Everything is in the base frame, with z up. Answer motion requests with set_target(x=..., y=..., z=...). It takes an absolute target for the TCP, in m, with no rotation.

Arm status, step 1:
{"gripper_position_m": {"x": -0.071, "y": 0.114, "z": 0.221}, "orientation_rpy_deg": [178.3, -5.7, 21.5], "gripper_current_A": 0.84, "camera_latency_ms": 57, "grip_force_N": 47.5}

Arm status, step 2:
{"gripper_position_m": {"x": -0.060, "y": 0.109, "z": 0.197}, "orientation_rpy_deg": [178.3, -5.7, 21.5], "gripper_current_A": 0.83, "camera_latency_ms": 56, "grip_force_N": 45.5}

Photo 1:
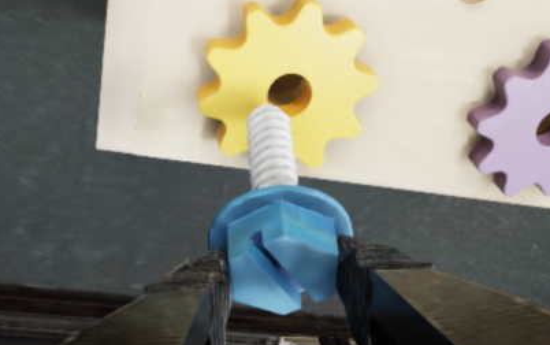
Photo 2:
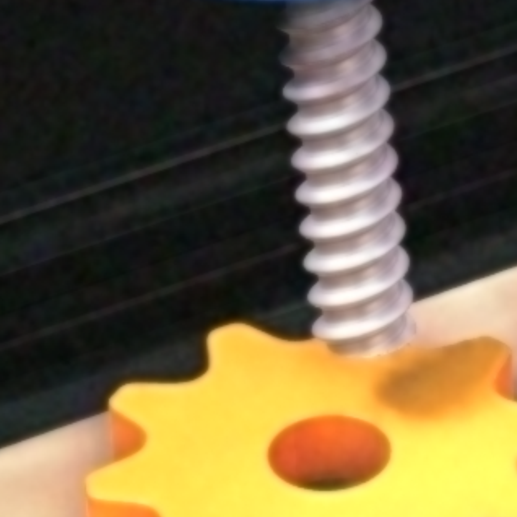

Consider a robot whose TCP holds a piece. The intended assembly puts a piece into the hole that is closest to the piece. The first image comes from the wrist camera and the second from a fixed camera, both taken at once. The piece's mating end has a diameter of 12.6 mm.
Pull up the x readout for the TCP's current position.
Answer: -0.060 m
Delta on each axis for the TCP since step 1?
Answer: {"x": 0.011, "y": -0.005, "z": -0.024}
